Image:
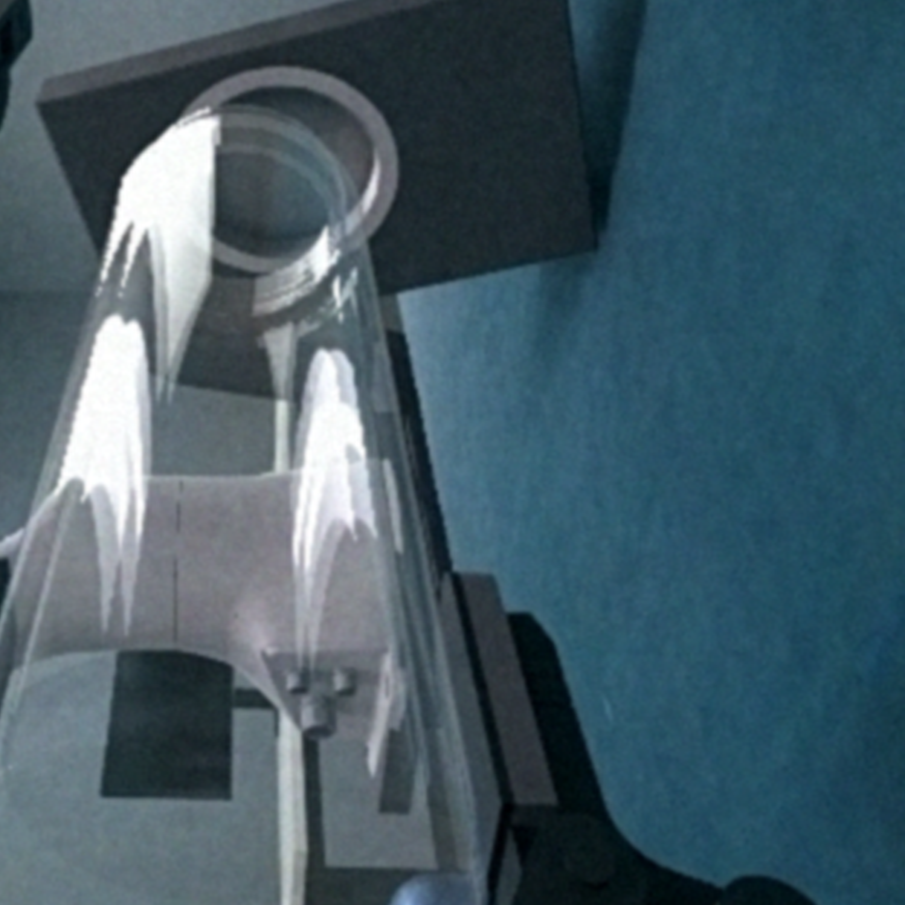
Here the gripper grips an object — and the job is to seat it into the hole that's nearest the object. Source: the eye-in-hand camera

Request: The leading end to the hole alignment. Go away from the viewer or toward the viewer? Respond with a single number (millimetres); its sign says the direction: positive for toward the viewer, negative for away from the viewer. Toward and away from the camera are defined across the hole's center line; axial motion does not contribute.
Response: -4.9
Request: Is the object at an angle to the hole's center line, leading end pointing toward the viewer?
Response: No
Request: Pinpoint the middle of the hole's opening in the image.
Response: [279, 176]
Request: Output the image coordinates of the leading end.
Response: [239, 198]
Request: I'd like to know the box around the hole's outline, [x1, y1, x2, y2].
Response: [181, 85, 378, 258]
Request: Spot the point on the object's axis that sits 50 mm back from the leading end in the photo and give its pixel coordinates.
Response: [235, 289]
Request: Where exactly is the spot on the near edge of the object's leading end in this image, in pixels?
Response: [236, 103]
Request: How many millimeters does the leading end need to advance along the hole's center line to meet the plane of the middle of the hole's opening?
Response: 21.4 mm
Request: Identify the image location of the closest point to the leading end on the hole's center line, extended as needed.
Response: [281, 212]
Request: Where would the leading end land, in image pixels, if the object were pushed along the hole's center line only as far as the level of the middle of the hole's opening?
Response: [240, 163]
